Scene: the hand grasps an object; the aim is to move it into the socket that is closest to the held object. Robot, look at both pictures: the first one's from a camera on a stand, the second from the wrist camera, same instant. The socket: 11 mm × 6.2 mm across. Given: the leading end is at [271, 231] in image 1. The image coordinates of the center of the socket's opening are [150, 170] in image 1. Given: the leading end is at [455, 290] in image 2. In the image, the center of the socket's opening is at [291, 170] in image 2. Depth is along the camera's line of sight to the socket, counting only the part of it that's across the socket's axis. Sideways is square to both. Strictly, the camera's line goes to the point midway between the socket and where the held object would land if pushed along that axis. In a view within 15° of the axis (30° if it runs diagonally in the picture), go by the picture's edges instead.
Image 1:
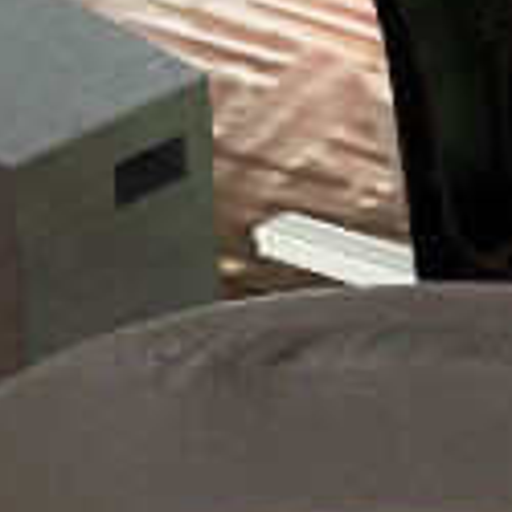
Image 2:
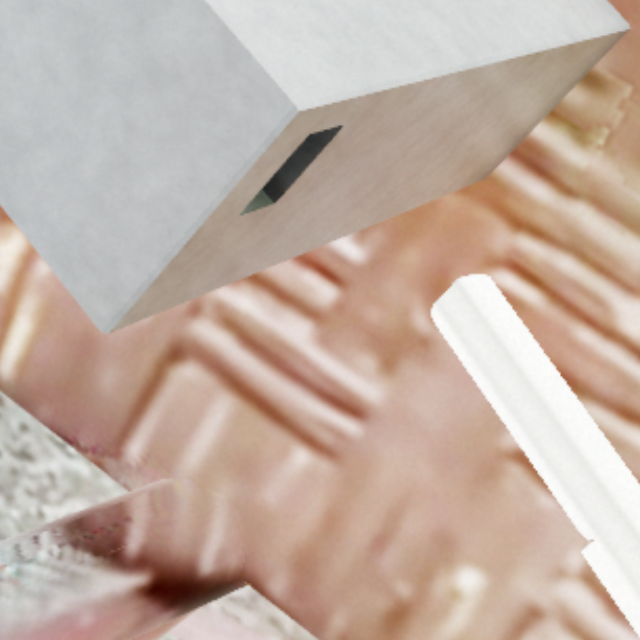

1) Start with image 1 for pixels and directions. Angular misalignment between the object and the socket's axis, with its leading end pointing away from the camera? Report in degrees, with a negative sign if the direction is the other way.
8

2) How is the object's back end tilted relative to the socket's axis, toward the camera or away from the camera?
toward

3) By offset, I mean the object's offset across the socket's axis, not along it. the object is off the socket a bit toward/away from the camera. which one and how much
away, 3.9 mm

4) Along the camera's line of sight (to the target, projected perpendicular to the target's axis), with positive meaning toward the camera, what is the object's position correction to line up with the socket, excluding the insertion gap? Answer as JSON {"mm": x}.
{"mm": 3.9}

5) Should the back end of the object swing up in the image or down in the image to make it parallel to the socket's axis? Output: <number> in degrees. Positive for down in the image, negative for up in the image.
9

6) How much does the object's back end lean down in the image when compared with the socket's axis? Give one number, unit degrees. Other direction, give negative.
-9
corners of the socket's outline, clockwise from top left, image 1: [113, 165], [184, 131], [187, 175], [116, 209]
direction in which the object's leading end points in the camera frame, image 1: [-0.58, -0.22, 0.78]
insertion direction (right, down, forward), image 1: [-0.60, -0.40, 0.69]
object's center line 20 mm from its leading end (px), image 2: [590, 481]
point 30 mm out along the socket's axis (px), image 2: [513, 431]
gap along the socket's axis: 17.7 mm
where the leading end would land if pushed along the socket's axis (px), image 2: [326, 140]
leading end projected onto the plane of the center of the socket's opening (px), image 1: [174, 174]

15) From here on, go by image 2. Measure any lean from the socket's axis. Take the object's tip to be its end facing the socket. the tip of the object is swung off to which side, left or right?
right

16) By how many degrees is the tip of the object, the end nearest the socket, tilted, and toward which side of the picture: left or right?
5° to the right
